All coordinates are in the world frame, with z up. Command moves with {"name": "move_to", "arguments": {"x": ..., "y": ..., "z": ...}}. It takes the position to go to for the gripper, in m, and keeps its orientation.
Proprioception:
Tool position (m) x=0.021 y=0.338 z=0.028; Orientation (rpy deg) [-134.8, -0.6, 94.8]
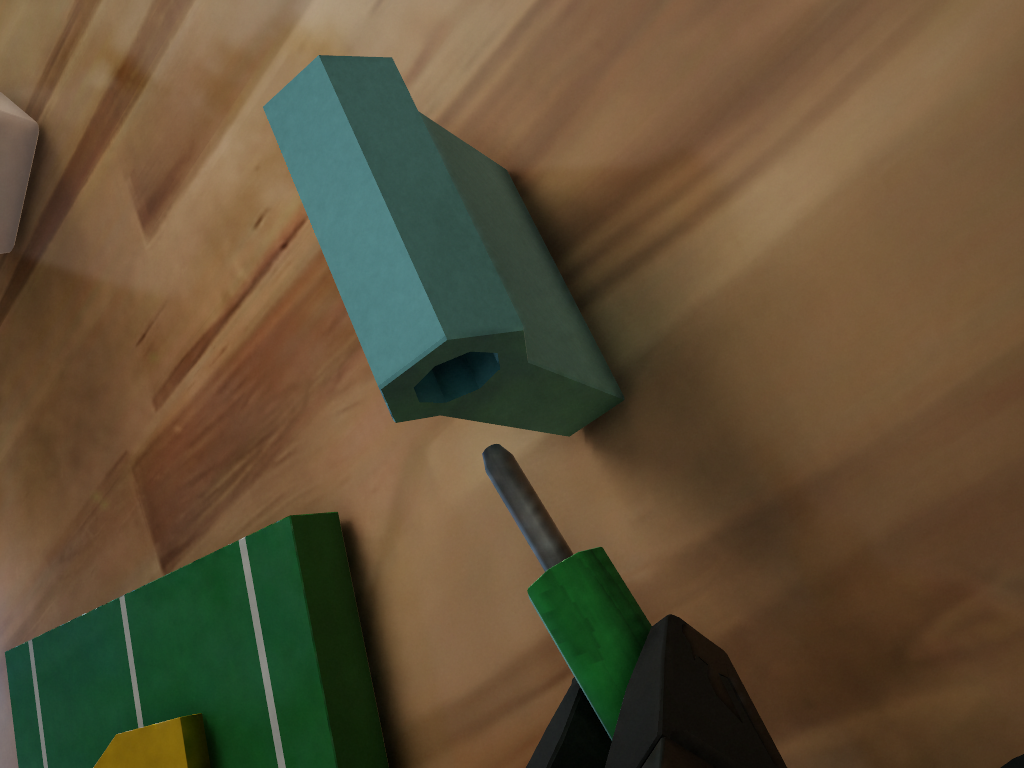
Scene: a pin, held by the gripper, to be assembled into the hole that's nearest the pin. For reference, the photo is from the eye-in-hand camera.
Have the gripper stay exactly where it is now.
{"name": "move_to", "arguments": {"x": 0.021, "y": 0.338, "z": 0.028}}
